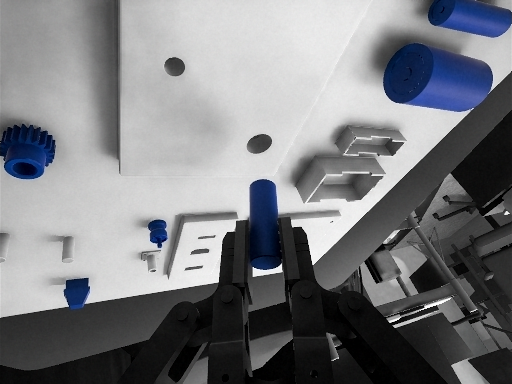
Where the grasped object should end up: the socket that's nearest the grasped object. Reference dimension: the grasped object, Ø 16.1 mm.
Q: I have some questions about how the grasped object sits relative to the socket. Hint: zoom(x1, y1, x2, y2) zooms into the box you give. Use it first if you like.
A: zoom(190, 90, 370, 270)
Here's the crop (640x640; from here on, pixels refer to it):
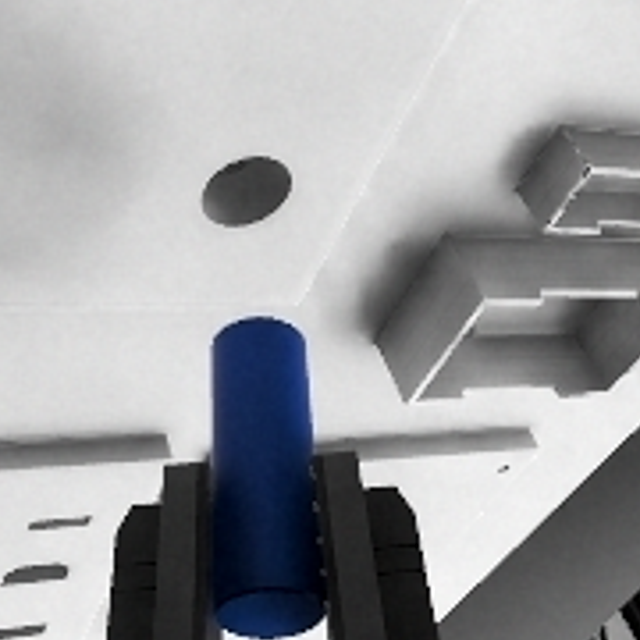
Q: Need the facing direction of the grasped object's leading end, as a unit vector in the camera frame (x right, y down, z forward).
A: [-0.02, -0.78, 0.63]
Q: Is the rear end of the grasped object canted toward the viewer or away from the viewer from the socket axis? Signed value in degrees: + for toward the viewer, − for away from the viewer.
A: +8
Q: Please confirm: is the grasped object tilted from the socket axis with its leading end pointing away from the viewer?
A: Yes
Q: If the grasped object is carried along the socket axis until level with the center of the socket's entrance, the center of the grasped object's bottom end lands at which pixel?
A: (212, 227)
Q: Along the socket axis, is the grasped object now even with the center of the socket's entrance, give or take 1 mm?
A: No
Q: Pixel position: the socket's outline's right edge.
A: (290, 175)
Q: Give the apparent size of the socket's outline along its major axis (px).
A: 94
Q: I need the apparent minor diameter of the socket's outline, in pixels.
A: 63
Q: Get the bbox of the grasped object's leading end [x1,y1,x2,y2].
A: [210, 314, 306, 375]
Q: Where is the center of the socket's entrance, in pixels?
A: (246, 193)
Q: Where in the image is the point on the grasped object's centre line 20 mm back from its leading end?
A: (262, 444)
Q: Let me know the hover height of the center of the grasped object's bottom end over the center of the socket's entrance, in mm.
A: 28.2
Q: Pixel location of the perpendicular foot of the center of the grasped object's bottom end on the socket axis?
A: (296, 312)
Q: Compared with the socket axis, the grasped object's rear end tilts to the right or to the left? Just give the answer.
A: Left
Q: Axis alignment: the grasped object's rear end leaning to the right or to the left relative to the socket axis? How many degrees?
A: 14° left
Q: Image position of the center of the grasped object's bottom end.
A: (258, 346)
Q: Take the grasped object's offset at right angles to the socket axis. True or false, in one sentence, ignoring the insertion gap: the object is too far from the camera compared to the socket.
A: True, it is too far from the camera.
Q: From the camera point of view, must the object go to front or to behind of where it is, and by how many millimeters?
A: To front, 5.1 mm
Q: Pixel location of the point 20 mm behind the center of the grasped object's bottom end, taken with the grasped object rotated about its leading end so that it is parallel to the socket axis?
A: (296, 443)
